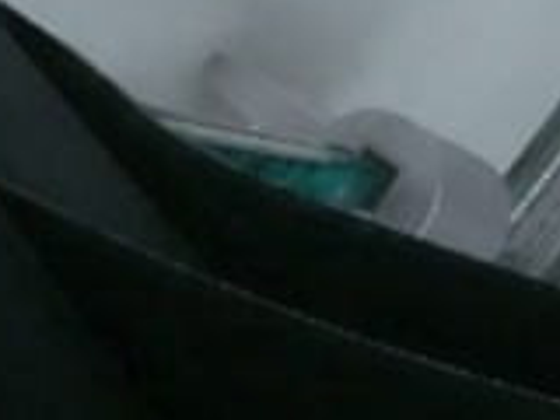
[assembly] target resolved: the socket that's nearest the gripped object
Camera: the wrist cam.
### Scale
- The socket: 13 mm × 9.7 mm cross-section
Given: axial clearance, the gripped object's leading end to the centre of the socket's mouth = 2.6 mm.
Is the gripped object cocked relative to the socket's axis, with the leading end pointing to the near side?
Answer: no
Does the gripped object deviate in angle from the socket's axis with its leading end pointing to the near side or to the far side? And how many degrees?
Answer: far side, 7 degrees
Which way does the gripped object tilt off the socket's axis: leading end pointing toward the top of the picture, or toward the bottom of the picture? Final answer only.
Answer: up
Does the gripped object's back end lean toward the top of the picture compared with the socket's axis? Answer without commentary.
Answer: no
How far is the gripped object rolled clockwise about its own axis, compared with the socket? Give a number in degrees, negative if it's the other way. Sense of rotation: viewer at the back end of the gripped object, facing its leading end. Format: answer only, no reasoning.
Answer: 3
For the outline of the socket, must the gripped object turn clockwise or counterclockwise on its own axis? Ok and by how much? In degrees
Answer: counterclockwise, 3 degrees
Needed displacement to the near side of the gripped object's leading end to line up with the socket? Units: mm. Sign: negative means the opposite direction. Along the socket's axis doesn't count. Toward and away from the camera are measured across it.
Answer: 1.3
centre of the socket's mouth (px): (364, 185)
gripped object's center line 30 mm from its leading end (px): (278, 176)
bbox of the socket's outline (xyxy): [326, 143, 402, 227]
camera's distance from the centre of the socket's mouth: 17.6 cm
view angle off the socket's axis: 28 degrees
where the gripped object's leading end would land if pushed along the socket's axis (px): (356, 187)
